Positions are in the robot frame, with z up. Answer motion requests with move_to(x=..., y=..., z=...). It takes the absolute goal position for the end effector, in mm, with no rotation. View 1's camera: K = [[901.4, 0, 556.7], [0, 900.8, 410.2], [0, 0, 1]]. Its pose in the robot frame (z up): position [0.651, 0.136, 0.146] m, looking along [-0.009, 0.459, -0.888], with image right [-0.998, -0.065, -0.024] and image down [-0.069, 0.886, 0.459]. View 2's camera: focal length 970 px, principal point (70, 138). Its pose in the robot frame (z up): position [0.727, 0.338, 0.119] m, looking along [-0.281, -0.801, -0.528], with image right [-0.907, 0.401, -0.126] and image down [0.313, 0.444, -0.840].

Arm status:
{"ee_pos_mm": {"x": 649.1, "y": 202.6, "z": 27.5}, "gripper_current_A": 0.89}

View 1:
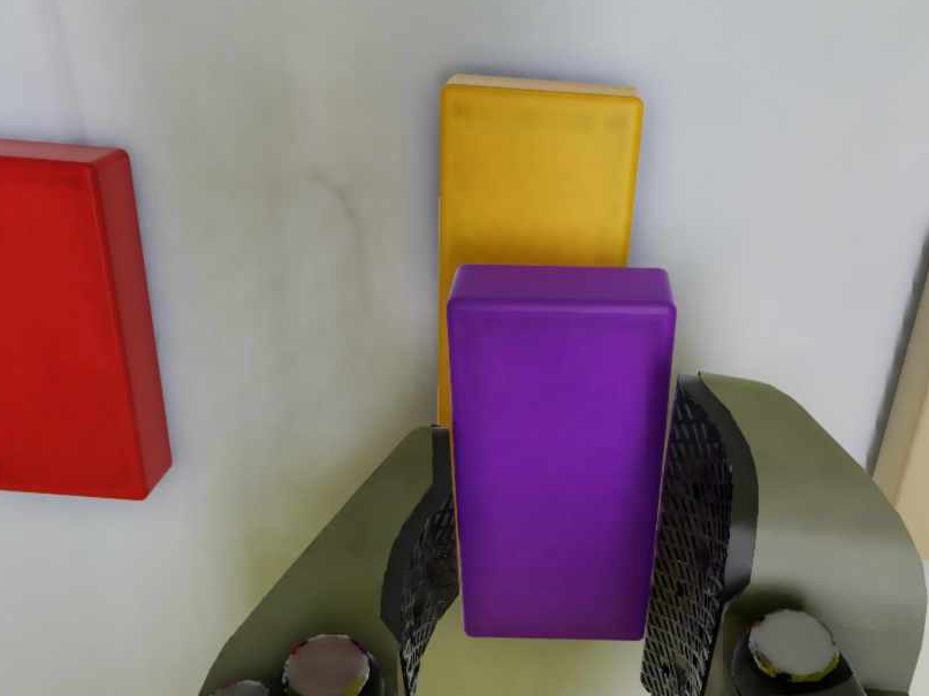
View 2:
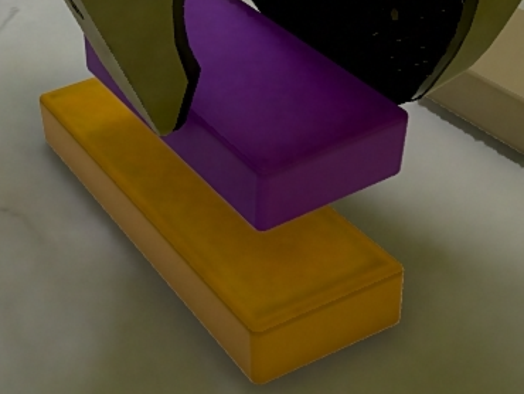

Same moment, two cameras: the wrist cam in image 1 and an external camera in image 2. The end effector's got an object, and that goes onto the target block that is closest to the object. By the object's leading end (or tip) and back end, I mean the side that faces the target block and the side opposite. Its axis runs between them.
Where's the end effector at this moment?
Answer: {"x": 649.1, "y": 202.6, "z": 27.5}

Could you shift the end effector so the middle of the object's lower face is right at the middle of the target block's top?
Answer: move_to(x=655.0, y=197.4, z=16.0)
